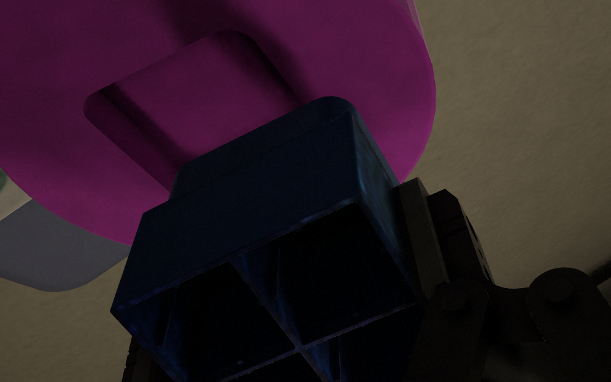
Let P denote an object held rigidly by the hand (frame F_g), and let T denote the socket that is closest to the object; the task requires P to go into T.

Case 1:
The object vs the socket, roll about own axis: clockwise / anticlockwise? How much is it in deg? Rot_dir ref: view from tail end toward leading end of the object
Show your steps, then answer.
Across its leading end, its midline runs from (218, 244) to (390, 165)
Matched to the socket, that would run from (218, 244) to (389, 164)
So it's rolled about 1° clockwise
=> clockwise, 1°
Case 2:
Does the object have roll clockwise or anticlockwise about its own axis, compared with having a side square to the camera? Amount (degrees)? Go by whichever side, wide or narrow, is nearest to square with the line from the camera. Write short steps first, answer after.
Across its leading end, its midline runs from (218, 244) to (390, 165)
Square to the camera, that would run from (202, 205) to (399, 206)
So it's rolled about 30° anticlockwise
=> anticlockwise, 30°
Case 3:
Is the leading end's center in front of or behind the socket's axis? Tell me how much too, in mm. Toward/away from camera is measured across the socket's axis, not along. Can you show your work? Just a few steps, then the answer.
Leading end at (301, 206), socket at (210, 127)
Gap along the axis ≈ 29.1 mm
Pushed straight in, it lands at (297, 135)
Its miss has a component of 7.8 px away from the viewer
Scale that way ≈ 2.22 px/mm
Offset = 7.8 / 2.22 = 3.5 mm
=> behind, 3.5 mm
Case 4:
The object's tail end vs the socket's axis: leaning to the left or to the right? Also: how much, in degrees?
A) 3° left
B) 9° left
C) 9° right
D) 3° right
A
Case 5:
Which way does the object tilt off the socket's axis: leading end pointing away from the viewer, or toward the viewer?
away
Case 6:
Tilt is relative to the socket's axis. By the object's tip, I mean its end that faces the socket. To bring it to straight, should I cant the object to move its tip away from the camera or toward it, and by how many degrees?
Tip toward the camera, 15°
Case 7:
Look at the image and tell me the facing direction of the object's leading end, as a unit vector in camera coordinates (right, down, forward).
[-0.02, -0.50, 0.87]
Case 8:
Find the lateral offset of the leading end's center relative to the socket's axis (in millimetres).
27.7 mm
